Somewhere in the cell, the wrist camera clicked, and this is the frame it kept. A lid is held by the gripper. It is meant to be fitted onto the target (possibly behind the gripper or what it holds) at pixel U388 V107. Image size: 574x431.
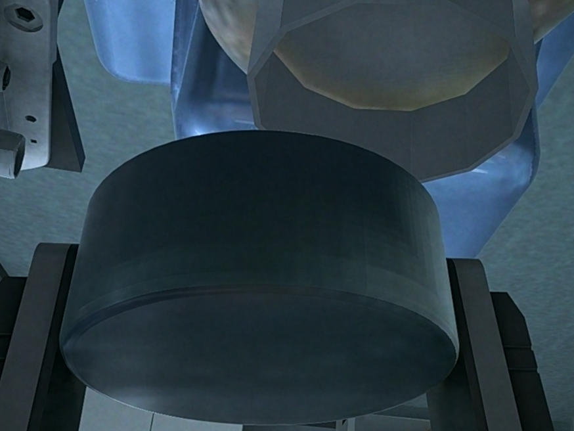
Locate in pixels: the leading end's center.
(266,242)

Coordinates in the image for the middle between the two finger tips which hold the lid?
(264,286)

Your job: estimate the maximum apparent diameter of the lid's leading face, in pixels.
353 px

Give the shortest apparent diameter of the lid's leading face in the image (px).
185 px

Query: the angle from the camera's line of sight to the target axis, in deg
50°

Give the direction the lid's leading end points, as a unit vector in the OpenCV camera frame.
[-0.02, -0.87, 0.50]

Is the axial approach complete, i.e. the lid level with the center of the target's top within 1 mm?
no

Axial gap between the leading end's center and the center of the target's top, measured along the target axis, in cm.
3.0 cm

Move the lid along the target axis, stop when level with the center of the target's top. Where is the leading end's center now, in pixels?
(283,108)

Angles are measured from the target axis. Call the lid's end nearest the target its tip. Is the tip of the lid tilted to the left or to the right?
The tip is tilted to the left.

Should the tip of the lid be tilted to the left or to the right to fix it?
The tip should be tilted to the right.

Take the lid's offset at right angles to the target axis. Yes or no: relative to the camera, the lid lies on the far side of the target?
Yes

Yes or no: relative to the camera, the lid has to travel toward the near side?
Yes

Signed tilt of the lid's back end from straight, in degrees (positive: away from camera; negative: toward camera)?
-3°
